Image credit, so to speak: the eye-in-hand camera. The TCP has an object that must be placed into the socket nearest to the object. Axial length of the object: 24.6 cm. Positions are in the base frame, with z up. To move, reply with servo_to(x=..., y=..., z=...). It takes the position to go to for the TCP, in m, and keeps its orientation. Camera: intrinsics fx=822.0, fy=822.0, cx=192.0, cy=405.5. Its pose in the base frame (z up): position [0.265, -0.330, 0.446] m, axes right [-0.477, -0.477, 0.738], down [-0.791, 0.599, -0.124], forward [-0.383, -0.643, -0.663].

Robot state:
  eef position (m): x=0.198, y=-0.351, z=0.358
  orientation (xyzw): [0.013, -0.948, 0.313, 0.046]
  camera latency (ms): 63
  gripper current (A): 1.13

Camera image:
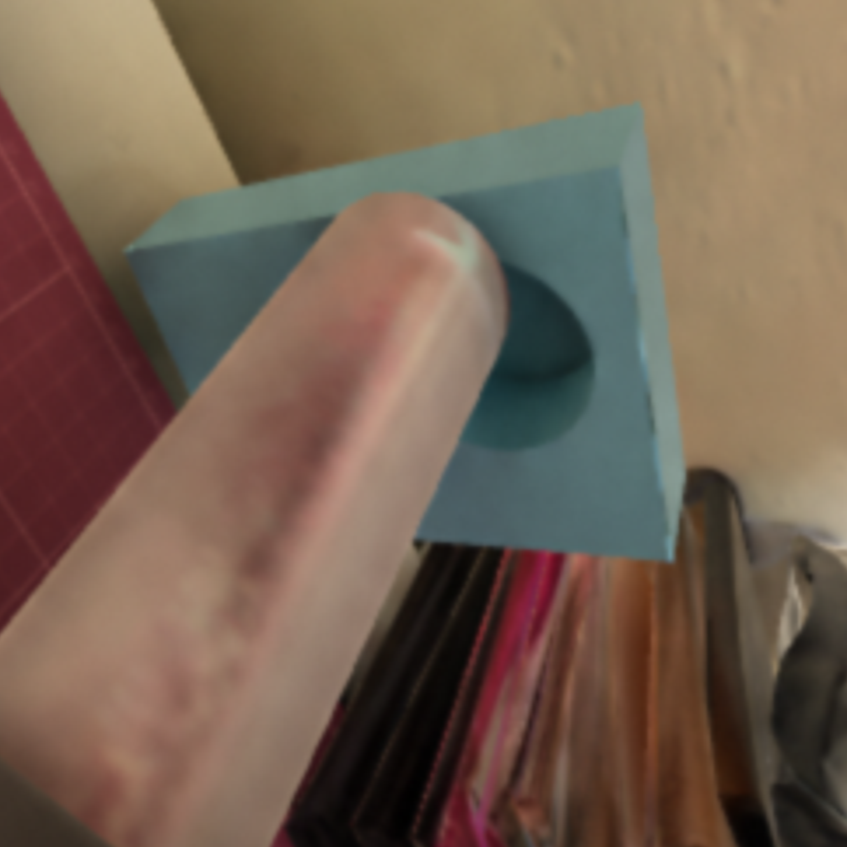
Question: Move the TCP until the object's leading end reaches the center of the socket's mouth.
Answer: servo_to(x=0.178, y=-0.353, z=0.365)
